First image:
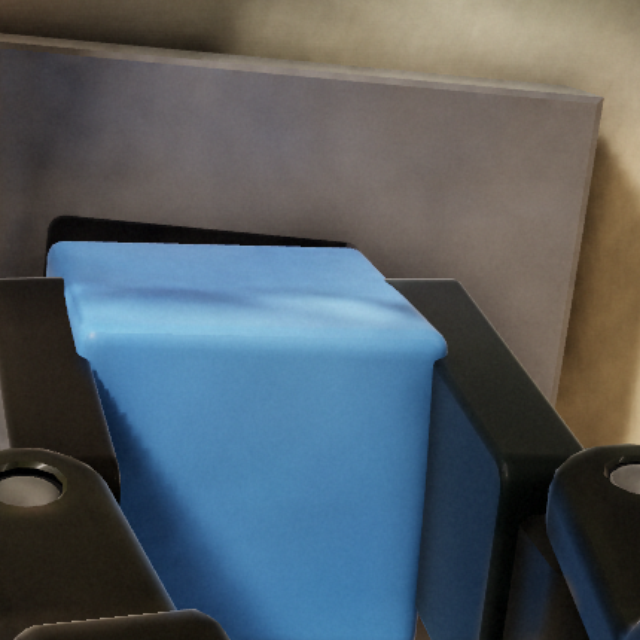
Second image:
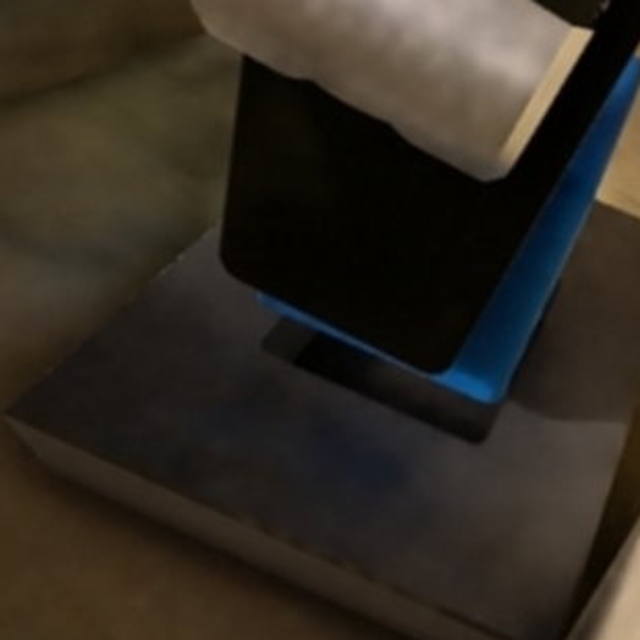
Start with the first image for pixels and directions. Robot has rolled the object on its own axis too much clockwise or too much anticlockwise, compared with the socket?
anticlockwise
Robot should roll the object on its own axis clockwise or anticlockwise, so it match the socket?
clockwise
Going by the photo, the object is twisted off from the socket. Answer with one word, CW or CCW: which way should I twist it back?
CW
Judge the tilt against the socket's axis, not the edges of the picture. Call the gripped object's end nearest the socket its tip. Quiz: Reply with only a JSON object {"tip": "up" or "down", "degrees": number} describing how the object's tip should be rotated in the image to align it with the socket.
{"tip": "down", "degrees": 4.7}
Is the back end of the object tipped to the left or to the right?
right
